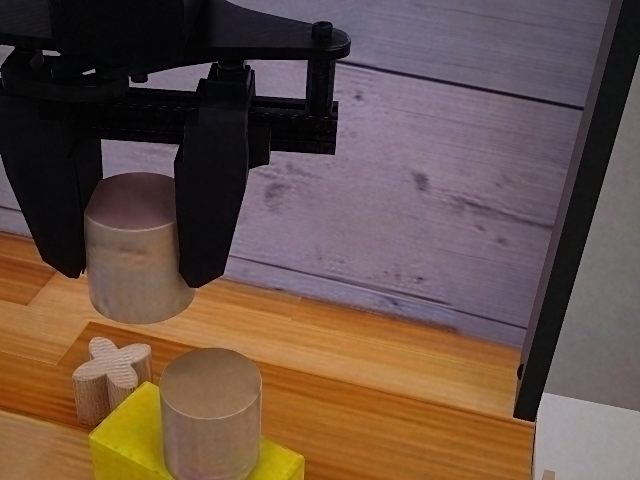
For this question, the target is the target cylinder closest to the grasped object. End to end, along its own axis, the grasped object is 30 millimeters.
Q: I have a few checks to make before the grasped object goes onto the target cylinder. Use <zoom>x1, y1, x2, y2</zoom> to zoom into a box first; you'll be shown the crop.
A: <zoom>0, 90, 390, 480</zoom>
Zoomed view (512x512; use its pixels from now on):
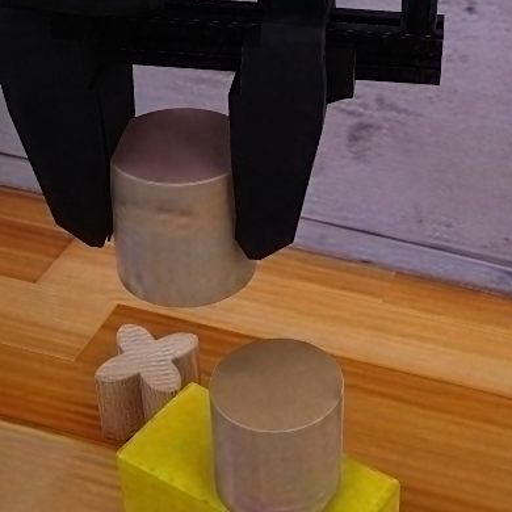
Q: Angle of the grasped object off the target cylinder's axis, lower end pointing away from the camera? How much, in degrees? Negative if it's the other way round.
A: -1
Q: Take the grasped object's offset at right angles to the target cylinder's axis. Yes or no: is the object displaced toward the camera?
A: No
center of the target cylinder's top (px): [276, 381]
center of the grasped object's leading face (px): [188, 265]
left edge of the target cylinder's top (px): [207, 386]
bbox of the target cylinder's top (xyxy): [208, 336, 344, 431]
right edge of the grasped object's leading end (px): [257, 262]
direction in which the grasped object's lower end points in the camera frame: [-0.06, 0.82, 0.56]
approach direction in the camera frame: [-0.06, 0.82, 0.57]
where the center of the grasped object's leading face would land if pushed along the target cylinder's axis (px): [192, 335]
